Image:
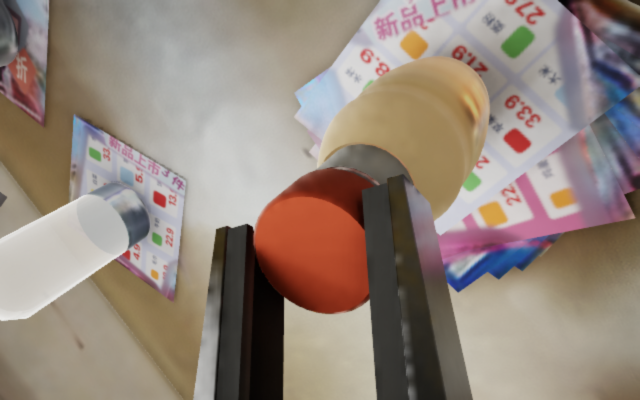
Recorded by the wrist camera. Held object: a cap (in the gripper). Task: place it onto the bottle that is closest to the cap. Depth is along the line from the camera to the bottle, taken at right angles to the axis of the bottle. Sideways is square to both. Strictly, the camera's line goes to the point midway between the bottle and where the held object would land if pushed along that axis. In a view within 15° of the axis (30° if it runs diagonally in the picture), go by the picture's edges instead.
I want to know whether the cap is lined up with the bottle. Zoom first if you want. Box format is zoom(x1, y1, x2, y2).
zoom(250, 110, 450, 310)
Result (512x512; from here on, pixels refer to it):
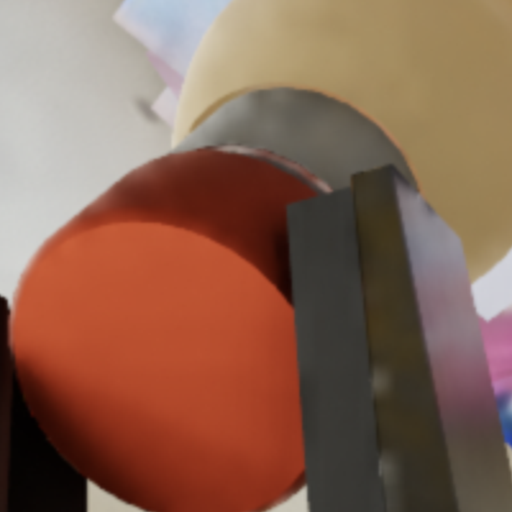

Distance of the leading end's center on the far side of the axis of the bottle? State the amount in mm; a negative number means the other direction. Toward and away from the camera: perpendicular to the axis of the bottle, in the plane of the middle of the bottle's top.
2

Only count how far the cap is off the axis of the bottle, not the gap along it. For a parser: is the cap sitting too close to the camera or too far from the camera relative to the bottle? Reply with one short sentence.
It is too far from the camera.

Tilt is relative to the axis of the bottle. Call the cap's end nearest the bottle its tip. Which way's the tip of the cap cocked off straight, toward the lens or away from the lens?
Away

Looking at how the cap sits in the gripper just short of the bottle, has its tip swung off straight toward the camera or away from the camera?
Its tip has swung 6° away from the camera.
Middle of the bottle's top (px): (249, 267)
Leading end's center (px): (221, 302)
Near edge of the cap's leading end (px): (314, 190)
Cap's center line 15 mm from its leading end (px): (177, 356)
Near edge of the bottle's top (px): (327, 173)
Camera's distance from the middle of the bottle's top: 15.4 cm
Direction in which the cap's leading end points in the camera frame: [0.36, -0.37, 0.86]
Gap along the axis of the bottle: 6 mm
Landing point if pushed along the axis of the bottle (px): (241, 278)
